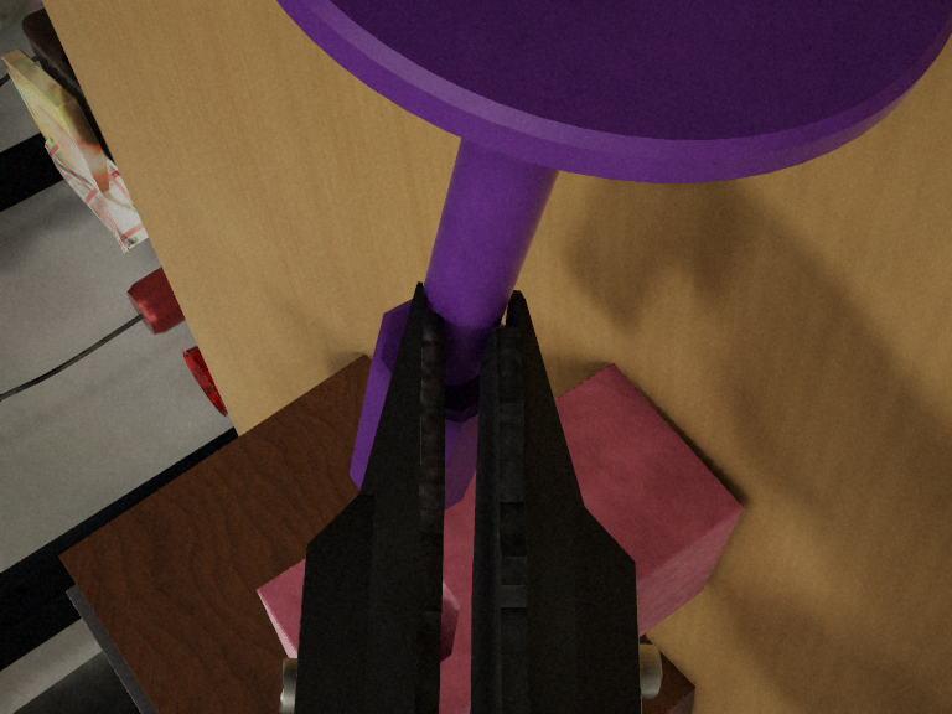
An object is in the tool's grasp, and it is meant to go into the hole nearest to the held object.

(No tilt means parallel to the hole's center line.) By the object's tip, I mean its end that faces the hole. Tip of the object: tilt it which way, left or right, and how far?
9° to the right

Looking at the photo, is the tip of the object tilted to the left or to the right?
To the left.

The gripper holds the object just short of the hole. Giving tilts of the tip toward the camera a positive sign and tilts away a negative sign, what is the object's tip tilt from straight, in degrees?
-5°

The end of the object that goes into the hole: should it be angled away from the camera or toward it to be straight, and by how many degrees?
Toward the camera, 5°

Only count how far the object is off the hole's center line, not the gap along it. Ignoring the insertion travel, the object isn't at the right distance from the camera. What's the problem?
It's too far from the camera.

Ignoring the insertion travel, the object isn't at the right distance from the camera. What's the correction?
Bring it closer to the camera.

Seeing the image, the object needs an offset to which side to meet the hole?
The left

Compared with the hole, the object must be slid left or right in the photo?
Left
